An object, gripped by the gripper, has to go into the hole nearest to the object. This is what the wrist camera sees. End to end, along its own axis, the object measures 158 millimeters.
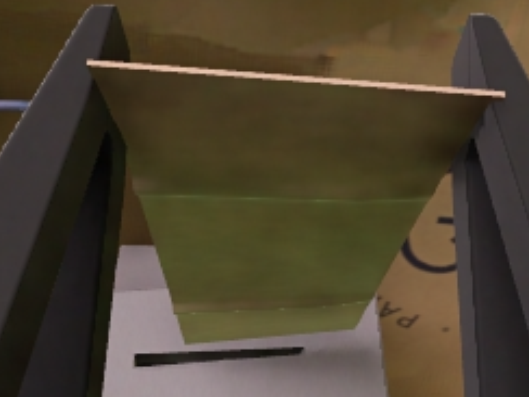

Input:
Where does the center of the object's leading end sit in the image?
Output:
(270, 335)
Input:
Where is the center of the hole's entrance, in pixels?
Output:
(220, 354)
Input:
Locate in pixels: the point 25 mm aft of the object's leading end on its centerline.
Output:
(272, 316)
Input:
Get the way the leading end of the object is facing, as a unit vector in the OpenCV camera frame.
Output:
[-0.07, 0.48, 0.88]
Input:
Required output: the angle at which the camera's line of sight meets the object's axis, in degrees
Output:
10 degrees
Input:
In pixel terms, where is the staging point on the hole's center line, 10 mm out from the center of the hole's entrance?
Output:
(221, 347)
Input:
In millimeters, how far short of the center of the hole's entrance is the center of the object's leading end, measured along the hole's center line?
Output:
Can't tell exactly when looking along the axis: probably 13 to 41 mm. A look from the side would help.
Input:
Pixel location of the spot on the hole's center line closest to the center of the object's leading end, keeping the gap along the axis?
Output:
(222, 342)
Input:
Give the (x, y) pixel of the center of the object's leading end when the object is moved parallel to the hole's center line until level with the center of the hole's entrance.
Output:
(265, 347)
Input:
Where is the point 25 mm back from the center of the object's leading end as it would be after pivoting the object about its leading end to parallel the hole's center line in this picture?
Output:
(279, 315)
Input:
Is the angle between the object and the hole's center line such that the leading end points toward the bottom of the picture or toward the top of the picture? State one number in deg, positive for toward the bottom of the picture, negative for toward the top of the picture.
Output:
-1
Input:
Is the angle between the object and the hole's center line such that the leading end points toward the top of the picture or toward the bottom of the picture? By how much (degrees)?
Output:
Up, 1 degree
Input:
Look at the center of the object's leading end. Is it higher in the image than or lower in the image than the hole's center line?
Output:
Higher
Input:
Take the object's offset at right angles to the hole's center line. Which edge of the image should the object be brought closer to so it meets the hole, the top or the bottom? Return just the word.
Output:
bottom
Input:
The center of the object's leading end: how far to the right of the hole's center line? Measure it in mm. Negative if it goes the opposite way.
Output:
13
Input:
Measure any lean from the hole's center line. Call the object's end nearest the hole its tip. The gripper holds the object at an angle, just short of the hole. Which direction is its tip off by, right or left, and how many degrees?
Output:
Right, 4 degrees
